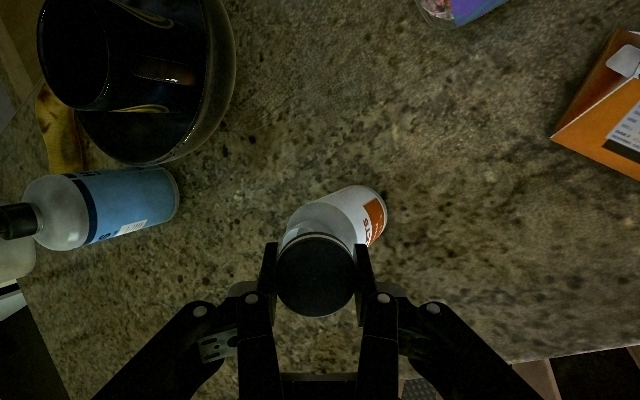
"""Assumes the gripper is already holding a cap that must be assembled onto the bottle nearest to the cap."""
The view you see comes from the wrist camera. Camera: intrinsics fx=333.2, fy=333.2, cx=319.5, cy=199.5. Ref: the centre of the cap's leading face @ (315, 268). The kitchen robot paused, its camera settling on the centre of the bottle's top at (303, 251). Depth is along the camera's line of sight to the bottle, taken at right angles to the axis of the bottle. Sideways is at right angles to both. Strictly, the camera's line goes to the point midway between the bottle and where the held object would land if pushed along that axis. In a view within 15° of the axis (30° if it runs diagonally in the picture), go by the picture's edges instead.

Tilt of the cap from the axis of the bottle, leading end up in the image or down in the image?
up
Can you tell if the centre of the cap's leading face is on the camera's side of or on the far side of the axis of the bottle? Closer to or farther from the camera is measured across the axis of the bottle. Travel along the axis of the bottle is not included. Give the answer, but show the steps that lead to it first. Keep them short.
Leading end at (315, 268), bottle at (303, 251)
Gap along the axis ≈ 20.3 mm
Pushed straight on, it lands at (331, 255)
Its miss has a component of 20.2 px towards the camera
Scale that way ≈ 1.46 px/mm
Offset = 20.2 / 1.46 = 13.8 mm
Final answer: camera's side
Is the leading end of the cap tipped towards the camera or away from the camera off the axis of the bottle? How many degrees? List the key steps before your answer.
Leading end at (315, 268)
10 mm back along its center line: (315, 276)
If it were straight, that would be at (306, 276)
The difference has a component of 5.8 px towards the camera
At about 1.69 px/mm, that's 5.8 / 1.69 = 3.4 mm
Its back end leans asin(3.4 / 10) = 20° that way, so its leading end points away from the camera
Final answer: away, 20°
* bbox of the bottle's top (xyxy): [280, 225, 327, 276]
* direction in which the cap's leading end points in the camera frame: [-0.02, -0.19, 0.98]
